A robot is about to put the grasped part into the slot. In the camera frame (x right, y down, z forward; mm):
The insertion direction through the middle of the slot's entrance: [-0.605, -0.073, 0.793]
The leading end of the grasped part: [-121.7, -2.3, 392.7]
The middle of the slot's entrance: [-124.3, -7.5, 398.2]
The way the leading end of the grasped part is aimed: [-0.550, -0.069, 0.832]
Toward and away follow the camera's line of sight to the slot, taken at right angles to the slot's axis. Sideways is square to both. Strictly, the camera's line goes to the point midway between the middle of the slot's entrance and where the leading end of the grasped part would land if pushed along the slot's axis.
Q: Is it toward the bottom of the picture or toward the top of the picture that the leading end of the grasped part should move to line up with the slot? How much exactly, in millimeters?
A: 5 mm up

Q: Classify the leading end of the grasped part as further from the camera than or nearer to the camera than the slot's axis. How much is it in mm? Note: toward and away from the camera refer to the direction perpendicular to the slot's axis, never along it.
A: 1 mm nearer

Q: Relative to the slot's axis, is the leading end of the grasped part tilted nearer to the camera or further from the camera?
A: Further
